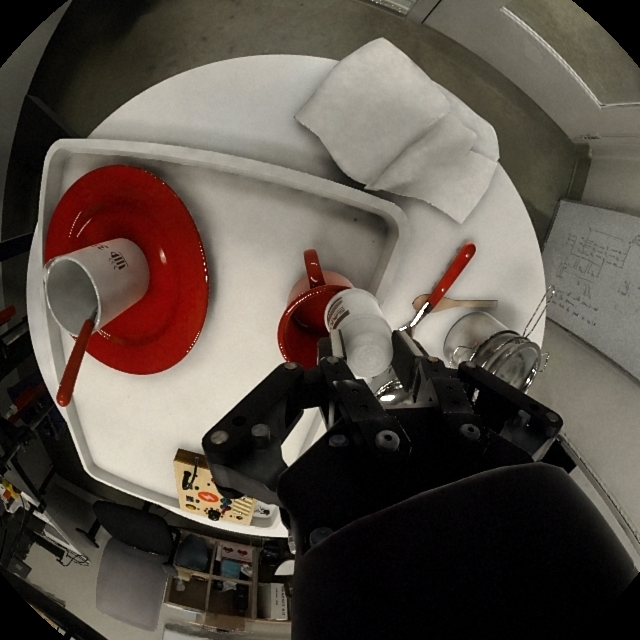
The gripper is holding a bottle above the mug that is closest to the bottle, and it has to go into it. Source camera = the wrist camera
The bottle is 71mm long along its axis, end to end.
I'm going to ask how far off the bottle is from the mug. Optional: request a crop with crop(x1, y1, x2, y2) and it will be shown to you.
crop(220, 200, 490, 470)
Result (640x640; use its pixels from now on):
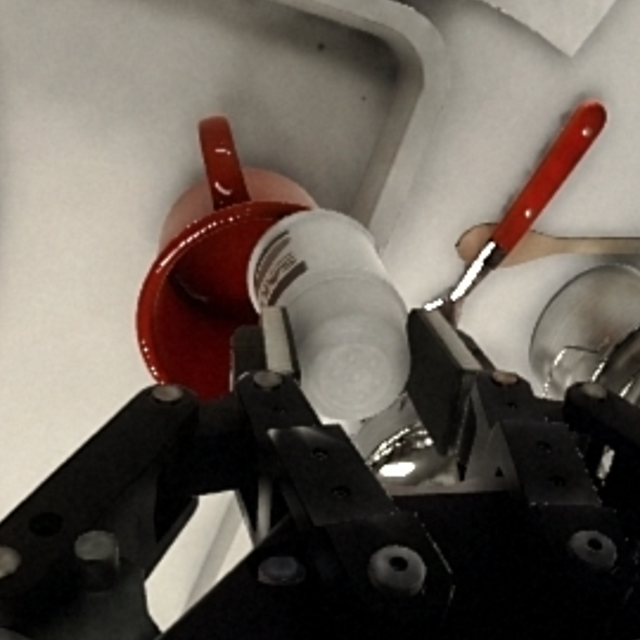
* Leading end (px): [315, 275]
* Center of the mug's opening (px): [265, 327]
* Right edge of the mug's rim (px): [373, 293]
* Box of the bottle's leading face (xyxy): [247, 209, 382, 337]
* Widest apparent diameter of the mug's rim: 225 px
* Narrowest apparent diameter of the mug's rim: 198 px
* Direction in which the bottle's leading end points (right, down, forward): [-0.03, -0.35, 0.93]
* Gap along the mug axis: 8.8 mm
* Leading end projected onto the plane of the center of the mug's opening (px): [311, 265]
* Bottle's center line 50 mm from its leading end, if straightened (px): [347, 348]
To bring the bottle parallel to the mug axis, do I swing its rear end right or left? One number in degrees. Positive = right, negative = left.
1
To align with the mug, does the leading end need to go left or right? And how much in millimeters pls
Left, 22.0 mm
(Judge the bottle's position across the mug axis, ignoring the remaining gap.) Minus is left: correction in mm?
-22.0 mm
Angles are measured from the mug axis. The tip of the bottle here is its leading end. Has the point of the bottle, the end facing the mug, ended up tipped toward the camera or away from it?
Away from it
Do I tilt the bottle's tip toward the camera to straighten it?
Yes.
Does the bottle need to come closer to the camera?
No.
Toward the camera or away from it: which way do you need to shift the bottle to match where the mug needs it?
Away
